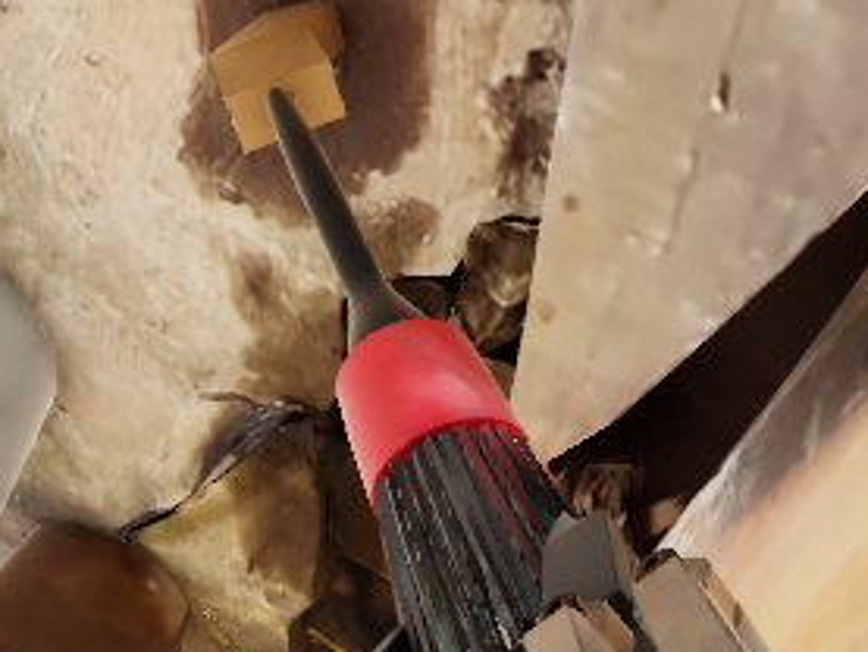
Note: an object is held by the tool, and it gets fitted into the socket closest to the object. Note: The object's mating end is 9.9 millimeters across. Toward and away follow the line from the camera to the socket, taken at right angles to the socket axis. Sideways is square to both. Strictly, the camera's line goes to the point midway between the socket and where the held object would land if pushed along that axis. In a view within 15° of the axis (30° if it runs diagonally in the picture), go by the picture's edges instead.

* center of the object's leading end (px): (273, 91)
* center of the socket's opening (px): (281, 104)
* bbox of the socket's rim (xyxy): [264, 89, 298, 120]
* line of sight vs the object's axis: 27°
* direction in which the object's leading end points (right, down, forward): [-0.27, -0.74, 0.62]
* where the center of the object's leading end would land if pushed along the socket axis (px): (272, 87)

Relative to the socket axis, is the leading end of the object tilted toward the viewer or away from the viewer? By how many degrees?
4° toward

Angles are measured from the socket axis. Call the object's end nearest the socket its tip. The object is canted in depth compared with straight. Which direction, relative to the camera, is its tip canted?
Toward the camera

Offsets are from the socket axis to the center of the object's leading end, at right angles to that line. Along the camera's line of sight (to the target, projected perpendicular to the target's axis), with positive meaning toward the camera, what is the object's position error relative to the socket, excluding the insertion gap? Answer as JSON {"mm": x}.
{"mm": 7.2}

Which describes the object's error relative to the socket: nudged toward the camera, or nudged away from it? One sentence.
It's nudged toward the camera.
